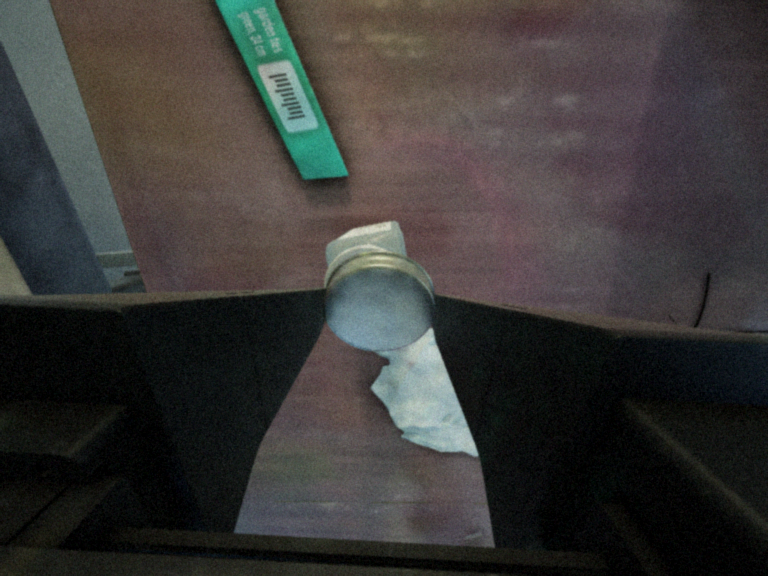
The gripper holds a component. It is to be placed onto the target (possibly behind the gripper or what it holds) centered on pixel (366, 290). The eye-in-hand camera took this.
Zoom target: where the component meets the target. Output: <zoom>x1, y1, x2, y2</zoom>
<zoom>290, 180, 510, 400</zoom>
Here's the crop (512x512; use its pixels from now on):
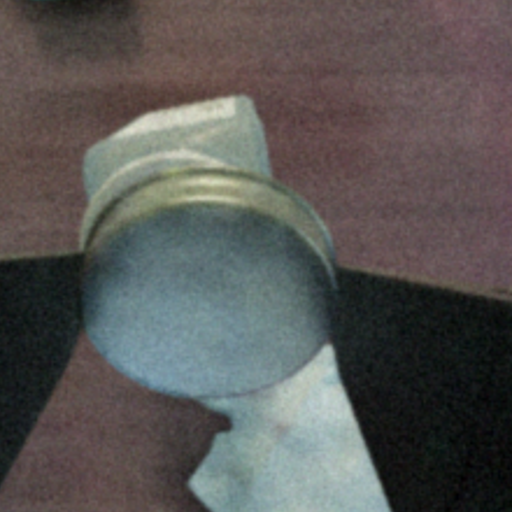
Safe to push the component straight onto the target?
Not yet. Tilt the component's back end 3.4° left and 16.1° toward the camera, pivoting on its leading end. Move the component 6.6 mm left and 1.4 mm away from the camera. Then guide it straight on.
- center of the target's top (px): [176, 258]
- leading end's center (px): [209, 274]
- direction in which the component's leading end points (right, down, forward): [0.02, -0.57, 0.82]
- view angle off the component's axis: 37.1°
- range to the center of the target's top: 11.4 cm
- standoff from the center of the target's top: 9.2 mm
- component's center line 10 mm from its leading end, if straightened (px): [207, 296]
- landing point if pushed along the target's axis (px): [211, 258]
